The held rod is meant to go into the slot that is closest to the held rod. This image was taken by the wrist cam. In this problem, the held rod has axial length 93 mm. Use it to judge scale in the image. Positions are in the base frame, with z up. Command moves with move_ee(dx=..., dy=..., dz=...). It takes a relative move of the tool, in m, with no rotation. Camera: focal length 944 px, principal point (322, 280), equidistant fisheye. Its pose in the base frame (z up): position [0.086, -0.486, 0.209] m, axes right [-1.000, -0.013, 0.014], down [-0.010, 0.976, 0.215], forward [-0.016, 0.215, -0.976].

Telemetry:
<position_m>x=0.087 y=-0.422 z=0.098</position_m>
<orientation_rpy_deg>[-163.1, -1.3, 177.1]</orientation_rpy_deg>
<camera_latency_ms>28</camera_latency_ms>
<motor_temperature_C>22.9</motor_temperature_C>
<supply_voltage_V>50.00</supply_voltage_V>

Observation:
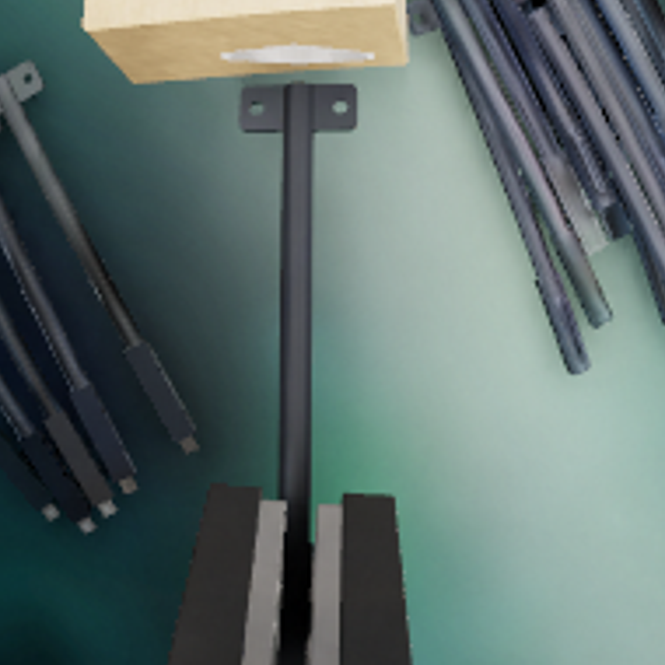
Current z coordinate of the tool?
0.098 m

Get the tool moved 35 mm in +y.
move_ee(dx=0.000, dy=0.035, dz=0.000)

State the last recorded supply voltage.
50.00 V
